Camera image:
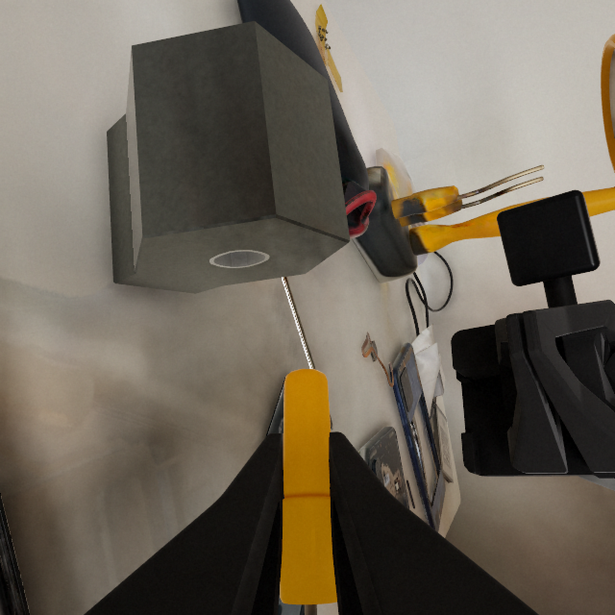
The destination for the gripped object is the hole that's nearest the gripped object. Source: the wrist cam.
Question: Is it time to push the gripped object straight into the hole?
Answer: Not yet. Swing the gripped object's tail end 6° right and 16° away from the camera, pivoting on its leading end. Shift the gripped object 1.4 cm left and 0.1 cm away from the camera. Then slide it straight in.
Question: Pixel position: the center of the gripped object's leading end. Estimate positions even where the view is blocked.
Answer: (305, 373)
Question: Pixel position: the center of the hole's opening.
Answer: (239, 259)
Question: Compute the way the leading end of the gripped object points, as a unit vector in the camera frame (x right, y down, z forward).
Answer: [-0.02, -0.90, 0.44]
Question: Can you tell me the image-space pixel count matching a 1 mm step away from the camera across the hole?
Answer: 1.1
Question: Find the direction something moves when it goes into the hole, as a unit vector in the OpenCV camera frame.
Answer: [-0.12, -0.98, 0.18]
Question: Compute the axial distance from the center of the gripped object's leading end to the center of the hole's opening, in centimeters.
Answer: 3.3
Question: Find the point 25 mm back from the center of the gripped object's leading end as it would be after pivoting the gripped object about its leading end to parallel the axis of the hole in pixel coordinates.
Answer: (317, 472)
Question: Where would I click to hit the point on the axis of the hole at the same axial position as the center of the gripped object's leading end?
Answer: (251, 379)
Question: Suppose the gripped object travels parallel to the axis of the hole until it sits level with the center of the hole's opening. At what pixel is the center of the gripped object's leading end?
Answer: (291, 253)
